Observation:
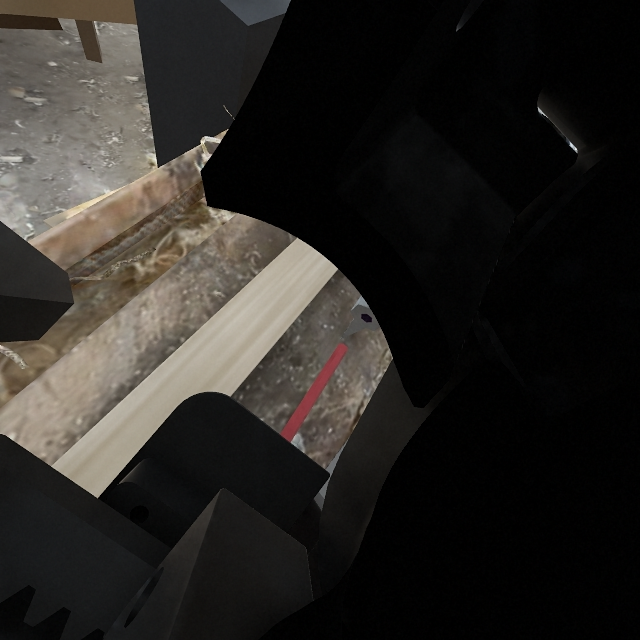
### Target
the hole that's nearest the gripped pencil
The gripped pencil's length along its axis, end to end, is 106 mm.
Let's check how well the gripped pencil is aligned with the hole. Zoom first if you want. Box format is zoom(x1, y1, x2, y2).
zoom(310, 310, 420, 420)
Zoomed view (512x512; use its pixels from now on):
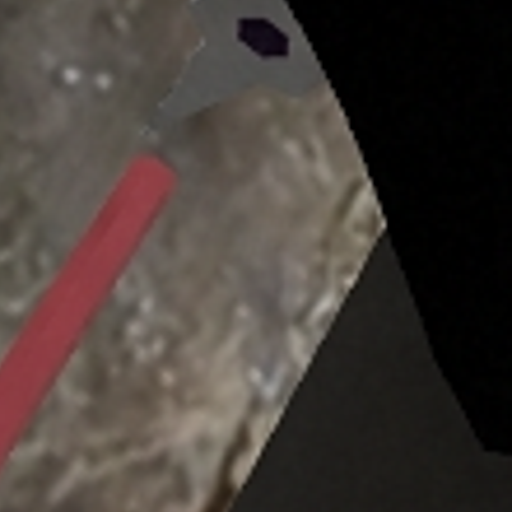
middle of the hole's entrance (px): (263, 37)
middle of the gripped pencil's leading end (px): (155, 171)
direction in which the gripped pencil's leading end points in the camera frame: [0.51, -0.69, 0.51]
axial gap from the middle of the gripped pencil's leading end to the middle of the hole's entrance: 22.0 mm
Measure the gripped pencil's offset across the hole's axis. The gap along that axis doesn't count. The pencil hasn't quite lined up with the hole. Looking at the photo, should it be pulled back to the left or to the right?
It should be pulled back to the right.
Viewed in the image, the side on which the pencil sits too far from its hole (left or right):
Left
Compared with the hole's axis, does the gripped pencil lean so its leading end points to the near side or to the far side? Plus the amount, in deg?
0 deg
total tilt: 1 deg
